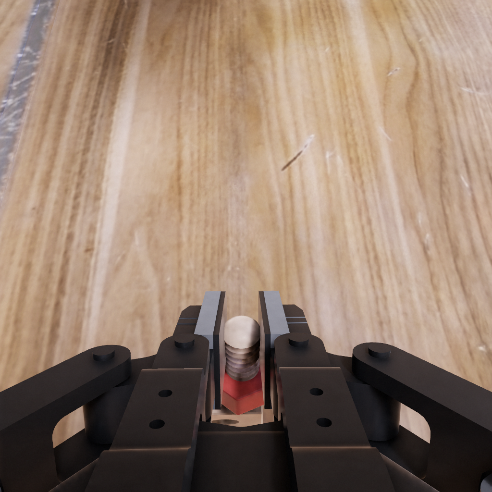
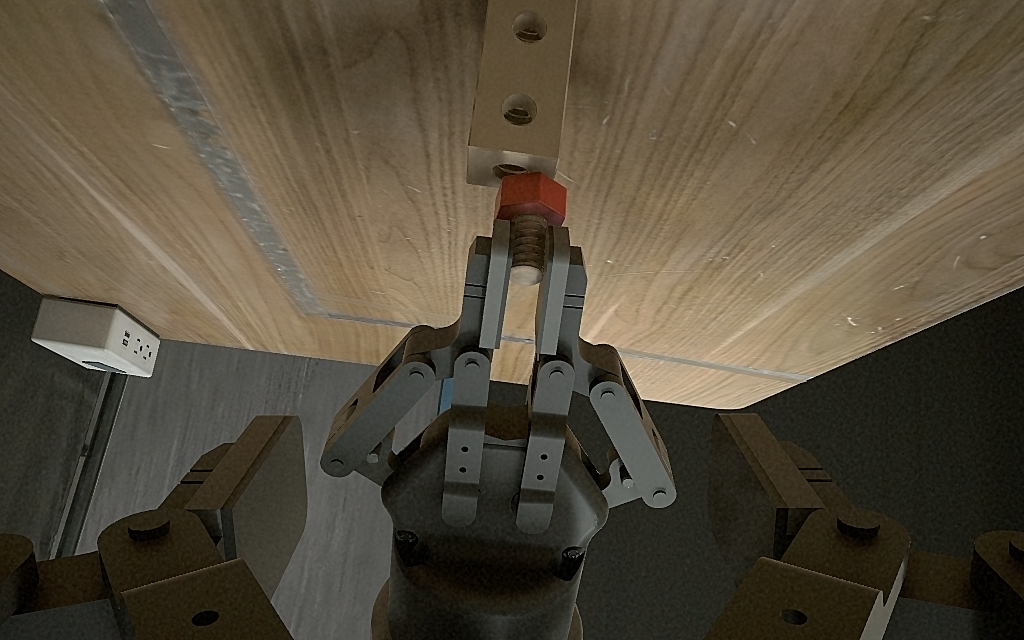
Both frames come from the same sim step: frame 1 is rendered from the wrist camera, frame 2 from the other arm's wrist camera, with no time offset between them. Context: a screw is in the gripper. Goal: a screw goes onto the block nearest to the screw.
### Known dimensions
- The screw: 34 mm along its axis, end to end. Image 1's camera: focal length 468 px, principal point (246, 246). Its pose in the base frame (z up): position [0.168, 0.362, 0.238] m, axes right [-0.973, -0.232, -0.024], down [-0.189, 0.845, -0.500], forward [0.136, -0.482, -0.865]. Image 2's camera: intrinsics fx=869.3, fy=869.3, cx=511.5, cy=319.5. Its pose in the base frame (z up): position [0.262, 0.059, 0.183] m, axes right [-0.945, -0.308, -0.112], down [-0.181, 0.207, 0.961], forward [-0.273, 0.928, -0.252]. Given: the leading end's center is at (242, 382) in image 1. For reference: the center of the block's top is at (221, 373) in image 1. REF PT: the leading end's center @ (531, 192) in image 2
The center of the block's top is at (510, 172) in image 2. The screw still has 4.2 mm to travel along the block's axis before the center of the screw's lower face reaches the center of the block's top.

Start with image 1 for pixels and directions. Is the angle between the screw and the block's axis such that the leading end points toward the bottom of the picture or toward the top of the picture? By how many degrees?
14° down

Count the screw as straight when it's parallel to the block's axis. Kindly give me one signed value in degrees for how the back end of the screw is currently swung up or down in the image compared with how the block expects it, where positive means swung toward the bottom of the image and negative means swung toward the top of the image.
-14°

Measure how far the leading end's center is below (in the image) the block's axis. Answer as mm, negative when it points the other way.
4.5

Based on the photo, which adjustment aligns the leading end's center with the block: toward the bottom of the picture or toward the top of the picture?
Up
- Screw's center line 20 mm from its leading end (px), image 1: (241, 353)
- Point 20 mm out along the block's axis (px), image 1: (217, 357)
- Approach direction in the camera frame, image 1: [0.02, 0.50, 0.87]
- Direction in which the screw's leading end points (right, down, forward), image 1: [0.00, 0.69, 0.72]
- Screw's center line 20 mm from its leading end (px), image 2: (527, 242)
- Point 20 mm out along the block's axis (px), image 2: (503, 228)
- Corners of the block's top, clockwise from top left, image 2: (466, 147), (560, 159), (550, 195), (465, 184)
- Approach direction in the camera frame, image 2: [0.11, -0.96, 0.25]
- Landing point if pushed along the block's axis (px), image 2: (532, 181)
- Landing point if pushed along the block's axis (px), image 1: (242, 385)

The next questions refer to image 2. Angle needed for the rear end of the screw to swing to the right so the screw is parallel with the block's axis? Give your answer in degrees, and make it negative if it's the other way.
-2

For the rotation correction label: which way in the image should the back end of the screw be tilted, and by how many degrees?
Left, 2°
